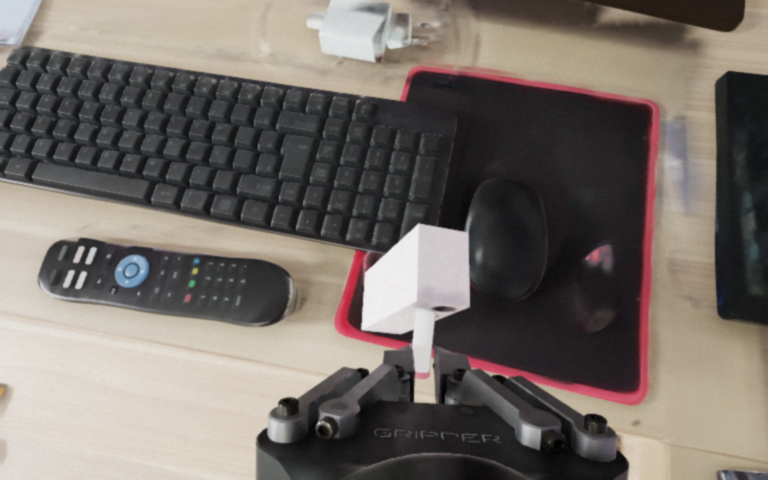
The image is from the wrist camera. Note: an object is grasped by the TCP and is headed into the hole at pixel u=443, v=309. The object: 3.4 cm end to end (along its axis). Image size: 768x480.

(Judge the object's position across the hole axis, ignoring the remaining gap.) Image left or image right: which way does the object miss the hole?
Image left
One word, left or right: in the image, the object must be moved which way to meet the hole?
right
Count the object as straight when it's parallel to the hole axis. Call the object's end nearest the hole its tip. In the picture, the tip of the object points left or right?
right
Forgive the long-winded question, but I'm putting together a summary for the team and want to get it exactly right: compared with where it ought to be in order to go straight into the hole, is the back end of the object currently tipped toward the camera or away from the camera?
Away
